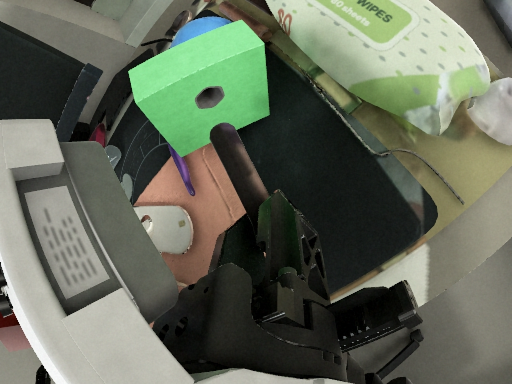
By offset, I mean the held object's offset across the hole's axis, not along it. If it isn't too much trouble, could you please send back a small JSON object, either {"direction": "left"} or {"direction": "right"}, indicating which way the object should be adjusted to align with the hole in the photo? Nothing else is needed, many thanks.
{"direction": "right"}
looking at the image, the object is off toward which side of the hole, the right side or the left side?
the left side
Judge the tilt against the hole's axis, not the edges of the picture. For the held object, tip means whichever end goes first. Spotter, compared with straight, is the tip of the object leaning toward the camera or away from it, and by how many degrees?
Away from the camera, 6°
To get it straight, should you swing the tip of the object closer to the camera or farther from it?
closer
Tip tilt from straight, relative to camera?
6° away from the camera.
